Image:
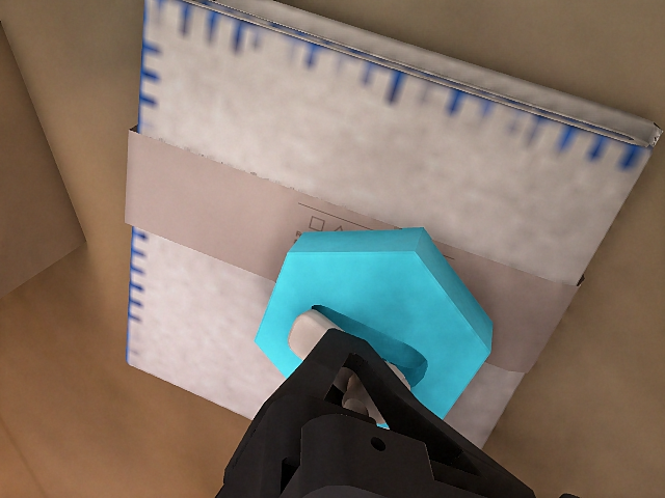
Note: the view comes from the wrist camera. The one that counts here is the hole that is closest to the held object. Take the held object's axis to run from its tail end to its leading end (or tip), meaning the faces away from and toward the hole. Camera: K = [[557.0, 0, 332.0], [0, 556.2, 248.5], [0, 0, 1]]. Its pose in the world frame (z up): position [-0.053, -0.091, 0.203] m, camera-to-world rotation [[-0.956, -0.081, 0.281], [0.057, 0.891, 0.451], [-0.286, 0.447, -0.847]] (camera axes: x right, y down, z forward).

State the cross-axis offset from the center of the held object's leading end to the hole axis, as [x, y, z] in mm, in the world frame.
[-1.4, 0.8, 0.0]

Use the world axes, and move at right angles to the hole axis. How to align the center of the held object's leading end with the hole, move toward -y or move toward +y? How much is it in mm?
0.8 mm +y

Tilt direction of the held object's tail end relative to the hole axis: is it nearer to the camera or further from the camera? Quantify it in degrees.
4 degrees nearer

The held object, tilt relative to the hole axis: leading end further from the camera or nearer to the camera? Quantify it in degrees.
4 degrees further

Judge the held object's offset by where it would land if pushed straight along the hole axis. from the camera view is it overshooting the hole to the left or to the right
to the left

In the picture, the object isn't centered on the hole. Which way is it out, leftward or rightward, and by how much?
Leftward, 1.6 mm

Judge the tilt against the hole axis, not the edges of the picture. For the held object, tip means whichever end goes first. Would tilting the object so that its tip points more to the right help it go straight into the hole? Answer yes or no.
no

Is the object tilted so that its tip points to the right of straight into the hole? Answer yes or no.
yes
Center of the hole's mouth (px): x=363, y=347
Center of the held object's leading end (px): x=353, y=359
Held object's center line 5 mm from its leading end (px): x=345, y=365
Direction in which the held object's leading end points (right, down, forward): [0.54, -0.24, 0.80]
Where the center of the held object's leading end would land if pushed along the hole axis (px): x=359, y=344
